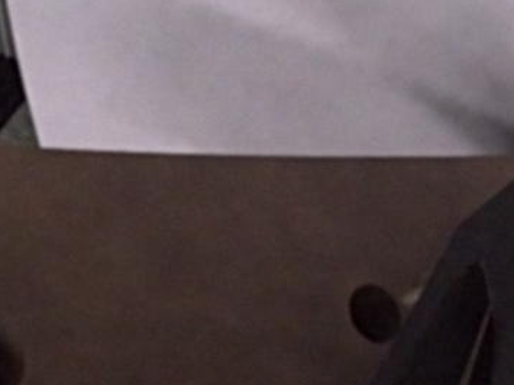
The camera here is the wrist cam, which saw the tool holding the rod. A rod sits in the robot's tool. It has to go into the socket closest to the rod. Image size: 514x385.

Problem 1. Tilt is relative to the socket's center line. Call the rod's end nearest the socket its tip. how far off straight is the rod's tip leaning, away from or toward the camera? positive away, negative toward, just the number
+5°
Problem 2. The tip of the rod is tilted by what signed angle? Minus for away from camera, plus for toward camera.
-5°
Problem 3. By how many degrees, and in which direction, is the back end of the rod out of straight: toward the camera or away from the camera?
5°, toward the camera
